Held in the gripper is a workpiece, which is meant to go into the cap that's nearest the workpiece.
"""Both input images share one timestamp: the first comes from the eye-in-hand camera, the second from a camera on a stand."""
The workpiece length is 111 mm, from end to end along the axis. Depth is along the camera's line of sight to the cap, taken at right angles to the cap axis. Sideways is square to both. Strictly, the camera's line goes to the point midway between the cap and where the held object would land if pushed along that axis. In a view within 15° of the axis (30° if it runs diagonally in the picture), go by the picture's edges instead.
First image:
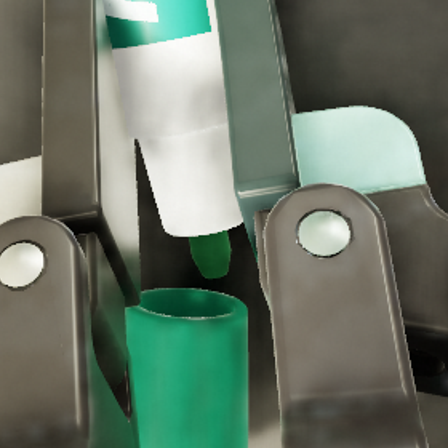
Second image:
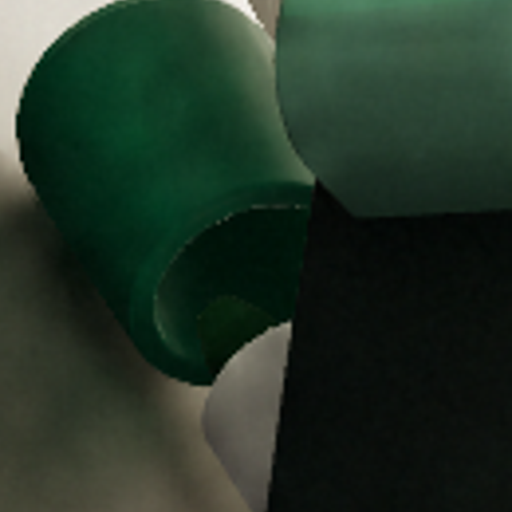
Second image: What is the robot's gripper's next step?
Swing the workpiece's back end 6.3° left and 12.4° to the near side, pivoting on its leading end. Move the workpiece 0.003 m right and 0.003 m to the far side. Then slide it straight in.
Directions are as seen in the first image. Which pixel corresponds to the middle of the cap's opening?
(187, 303)
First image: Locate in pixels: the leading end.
(215, 275)
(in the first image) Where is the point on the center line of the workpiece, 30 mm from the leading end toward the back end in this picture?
(173, 54)
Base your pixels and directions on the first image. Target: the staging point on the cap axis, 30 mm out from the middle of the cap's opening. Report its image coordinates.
(198, 76)
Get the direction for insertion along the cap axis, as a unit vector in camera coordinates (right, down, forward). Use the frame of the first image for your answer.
[-0.04, 1.00, 0.07]
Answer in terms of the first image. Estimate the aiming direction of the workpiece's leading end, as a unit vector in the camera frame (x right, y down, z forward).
[0.20, 0.98, 0.09]
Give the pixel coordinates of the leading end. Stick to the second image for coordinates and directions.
(216, 314)
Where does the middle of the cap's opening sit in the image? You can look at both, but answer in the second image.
(254, 289)
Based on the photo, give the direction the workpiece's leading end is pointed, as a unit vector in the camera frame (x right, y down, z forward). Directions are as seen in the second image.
[-0.55, -0.62, 0.55]
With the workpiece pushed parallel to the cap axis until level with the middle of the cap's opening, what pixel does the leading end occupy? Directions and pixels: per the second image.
(197, 284)
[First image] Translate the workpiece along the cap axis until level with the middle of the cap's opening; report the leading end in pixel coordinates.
(214, 301)
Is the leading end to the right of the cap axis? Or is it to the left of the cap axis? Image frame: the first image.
right
